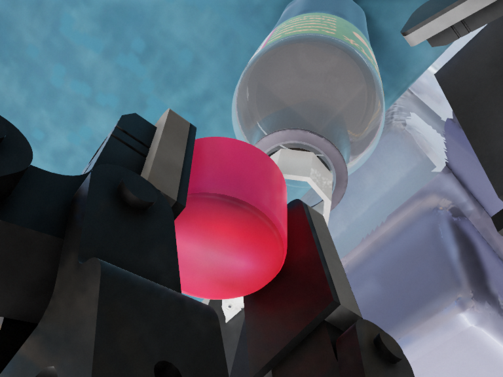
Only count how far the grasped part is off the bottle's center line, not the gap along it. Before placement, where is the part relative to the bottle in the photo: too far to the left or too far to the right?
It's too far to the left.

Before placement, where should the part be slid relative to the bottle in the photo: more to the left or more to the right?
It should be slid more to the right.

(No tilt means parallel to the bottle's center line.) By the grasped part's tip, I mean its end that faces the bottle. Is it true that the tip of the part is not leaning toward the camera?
No

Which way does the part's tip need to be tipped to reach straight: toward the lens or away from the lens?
Away from the lens, by 6°.

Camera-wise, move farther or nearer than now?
Farther

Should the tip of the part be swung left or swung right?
It should be swung right.
